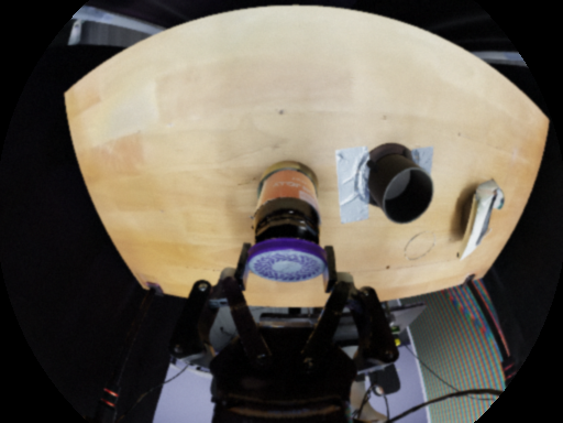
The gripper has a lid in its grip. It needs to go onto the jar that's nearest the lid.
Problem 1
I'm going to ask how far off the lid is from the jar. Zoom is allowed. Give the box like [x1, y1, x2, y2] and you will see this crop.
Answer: [240, 200, 370, 330]
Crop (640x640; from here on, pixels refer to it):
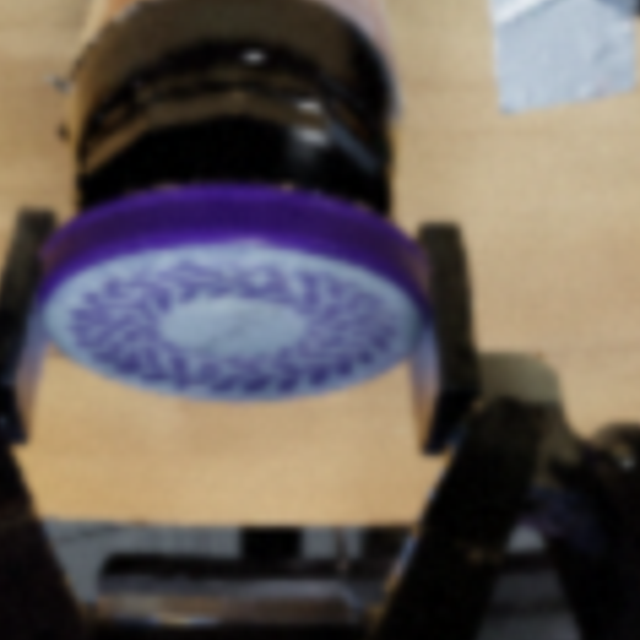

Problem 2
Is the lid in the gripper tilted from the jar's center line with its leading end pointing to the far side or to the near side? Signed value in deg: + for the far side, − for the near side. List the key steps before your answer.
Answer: If it were straight, the lid would be seen about 47° from end-on
It's seen about 63° from end-on
Its rear end leans 63 - 47 = 16° to the far side, so its leading end points to the near side
Answer: -16

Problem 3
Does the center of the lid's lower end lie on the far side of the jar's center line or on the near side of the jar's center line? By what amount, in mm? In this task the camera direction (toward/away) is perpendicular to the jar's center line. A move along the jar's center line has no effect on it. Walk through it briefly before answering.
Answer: Leading end at (233, 287), jar at (231, 243)
Gap along the axis ≈ 15.6 mm
Pushed straight on, it lands at (235, 224)
Its miss has a component of 18.7 px to the near side
Scale that way ≈ 3.94 px/mm
Offset = 18.7 / 3.94 = 4.7 mm
Answer: near side, 4.7 mm
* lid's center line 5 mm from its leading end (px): (233, 313)
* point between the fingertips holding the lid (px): (233, 227)
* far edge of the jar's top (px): (228, 346)
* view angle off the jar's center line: 44 degrees
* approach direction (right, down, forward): [0.04, -0.55, 0.84]
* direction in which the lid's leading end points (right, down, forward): [0.04, -0.76, 0.65]
